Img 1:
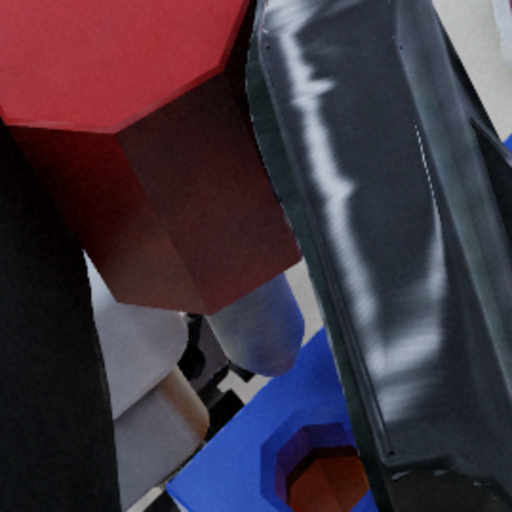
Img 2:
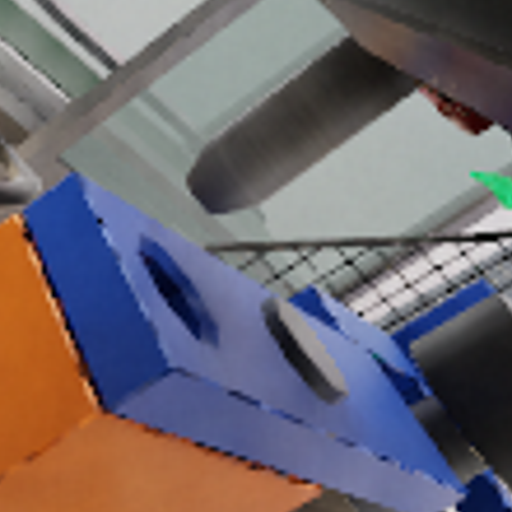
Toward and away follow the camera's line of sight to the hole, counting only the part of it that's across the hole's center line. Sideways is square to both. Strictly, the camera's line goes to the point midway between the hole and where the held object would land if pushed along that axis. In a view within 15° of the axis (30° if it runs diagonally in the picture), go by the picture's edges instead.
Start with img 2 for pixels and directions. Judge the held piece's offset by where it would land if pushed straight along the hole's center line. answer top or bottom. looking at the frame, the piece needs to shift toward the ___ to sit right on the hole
bottom

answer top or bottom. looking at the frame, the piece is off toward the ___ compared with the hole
top

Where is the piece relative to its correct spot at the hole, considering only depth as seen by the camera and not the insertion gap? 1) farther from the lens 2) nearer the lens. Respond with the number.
1
